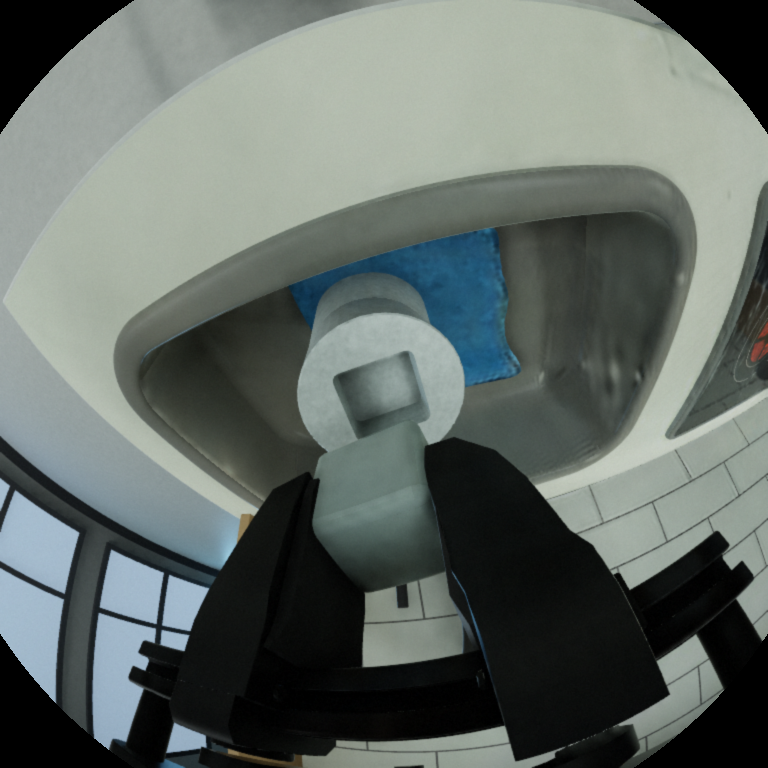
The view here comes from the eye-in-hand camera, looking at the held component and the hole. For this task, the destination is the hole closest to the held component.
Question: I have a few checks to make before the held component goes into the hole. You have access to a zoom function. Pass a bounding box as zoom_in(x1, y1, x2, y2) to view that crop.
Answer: zoom_in(170, 290, 510, 630)
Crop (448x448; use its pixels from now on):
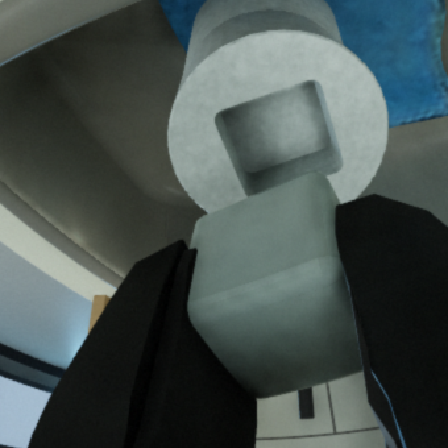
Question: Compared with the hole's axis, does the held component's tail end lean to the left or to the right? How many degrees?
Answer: 6° left
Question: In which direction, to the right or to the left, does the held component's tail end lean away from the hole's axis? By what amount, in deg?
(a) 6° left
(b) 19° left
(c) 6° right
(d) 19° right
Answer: a
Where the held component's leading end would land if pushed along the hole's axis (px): [266, 152]
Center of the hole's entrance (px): [281, 143]
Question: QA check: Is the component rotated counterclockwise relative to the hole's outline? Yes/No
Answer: Yes
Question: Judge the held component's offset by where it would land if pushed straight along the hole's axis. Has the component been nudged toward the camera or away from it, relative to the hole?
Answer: Away from it
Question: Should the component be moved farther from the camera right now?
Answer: No
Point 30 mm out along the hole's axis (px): [301, 212]
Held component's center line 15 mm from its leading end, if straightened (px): [298, 301]
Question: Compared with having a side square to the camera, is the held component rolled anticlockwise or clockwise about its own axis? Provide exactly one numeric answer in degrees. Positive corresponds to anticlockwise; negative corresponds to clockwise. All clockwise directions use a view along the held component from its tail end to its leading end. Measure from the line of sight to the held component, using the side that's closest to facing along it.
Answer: 25
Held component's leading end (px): [285, 241]
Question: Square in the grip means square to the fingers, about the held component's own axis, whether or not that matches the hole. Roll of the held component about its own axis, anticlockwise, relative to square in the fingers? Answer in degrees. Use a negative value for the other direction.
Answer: 8
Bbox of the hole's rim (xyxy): [210, 76, 345, 202]
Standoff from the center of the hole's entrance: 35.3 mm
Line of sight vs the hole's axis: 27°
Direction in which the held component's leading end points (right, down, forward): [-0.01, -0.39, 0.92]
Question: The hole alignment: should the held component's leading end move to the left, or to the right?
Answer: Right
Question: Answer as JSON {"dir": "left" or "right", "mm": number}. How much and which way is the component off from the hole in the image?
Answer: {"dir": "left", "mm": 4.2}
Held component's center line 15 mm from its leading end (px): [287, 301]
